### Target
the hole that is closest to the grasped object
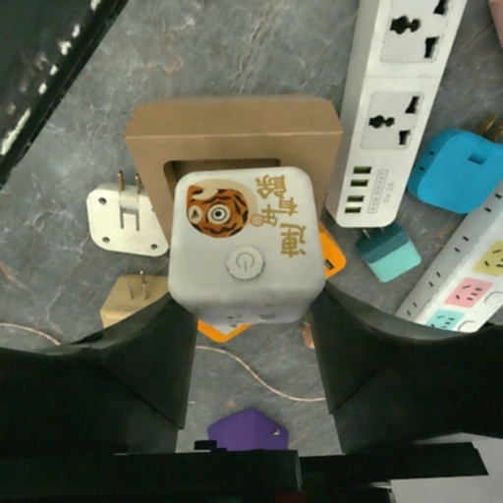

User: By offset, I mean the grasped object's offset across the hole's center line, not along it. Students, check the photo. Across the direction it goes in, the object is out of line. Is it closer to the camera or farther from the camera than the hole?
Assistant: Closer

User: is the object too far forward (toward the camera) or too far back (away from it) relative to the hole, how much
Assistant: too far forward, 15.4 mm

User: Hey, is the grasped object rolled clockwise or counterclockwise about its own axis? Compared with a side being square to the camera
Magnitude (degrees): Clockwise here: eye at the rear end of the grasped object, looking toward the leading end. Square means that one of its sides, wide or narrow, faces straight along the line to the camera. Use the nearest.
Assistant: counterclockwise, 1.6°

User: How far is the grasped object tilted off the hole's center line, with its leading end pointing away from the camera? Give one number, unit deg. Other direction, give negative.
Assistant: -13.2

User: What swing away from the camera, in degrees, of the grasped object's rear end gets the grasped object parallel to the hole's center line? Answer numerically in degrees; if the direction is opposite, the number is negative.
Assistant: -13.2

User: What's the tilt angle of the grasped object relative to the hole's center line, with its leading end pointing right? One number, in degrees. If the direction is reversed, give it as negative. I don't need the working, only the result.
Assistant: -1.4

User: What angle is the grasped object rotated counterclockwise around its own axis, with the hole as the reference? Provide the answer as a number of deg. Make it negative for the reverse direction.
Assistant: +1.9

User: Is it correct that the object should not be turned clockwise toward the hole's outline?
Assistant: No

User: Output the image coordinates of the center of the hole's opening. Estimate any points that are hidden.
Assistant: (227, 205)

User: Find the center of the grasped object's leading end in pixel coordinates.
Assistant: (245, 202)

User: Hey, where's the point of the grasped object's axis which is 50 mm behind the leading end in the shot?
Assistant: (249, 298)

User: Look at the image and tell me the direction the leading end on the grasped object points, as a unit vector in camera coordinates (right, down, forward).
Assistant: [-0.04, -0.92, 0.39]

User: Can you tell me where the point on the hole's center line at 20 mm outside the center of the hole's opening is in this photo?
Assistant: (227, 231)

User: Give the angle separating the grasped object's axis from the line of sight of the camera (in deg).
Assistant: 56.9°

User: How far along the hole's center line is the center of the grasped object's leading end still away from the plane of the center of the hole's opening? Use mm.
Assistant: 13.5 mm

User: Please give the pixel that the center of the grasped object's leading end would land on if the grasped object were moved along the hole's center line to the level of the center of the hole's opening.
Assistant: (245, 184)

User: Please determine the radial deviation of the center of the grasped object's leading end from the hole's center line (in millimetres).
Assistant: 18.2 mm
